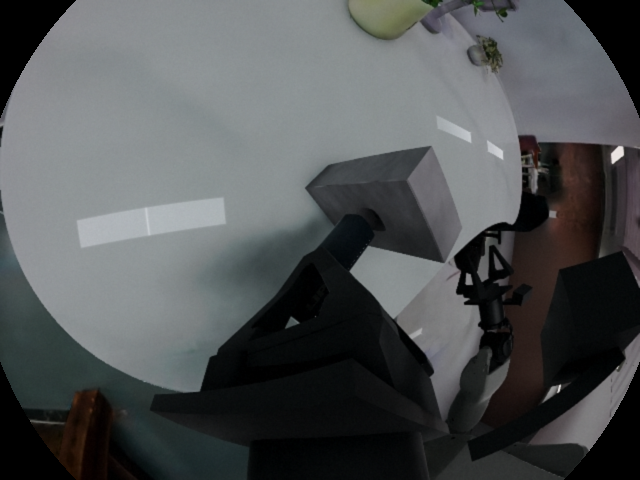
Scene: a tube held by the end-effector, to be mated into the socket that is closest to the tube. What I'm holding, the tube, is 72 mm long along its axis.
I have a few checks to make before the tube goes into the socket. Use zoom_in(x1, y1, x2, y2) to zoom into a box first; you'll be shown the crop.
zoom_in(270, 150, 460, 340)
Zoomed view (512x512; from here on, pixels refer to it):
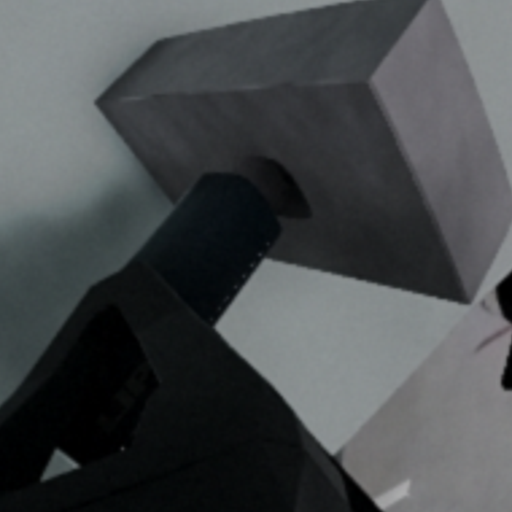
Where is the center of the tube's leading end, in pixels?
(242, 204)
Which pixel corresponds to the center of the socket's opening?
(273, 187)
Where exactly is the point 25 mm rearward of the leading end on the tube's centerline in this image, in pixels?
(183, 280)
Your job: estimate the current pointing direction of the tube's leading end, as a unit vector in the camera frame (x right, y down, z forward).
[0.60, -0.72, 0.35]
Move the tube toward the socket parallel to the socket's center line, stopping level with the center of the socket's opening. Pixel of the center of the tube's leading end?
(268, 173)
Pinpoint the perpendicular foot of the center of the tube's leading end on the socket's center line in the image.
(249, 218)
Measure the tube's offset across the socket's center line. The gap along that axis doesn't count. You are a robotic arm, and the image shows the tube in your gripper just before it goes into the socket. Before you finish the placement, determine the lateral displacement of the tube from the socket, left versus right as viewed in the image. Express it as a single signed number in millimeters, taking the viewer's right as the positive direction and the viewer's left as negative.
-3.4 mm
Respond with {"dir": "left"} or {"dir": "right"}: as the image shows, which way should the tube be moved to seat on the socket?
{"dir": "right"}
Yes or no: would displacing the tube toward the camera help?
No
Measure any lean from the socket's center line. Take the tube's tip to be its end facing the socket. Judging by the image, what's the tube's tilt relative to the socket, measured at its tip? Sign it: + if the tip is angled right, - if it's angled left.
-2°
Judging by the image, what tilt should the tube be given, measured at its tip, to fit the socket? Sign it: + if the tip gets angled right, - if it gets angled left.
2°
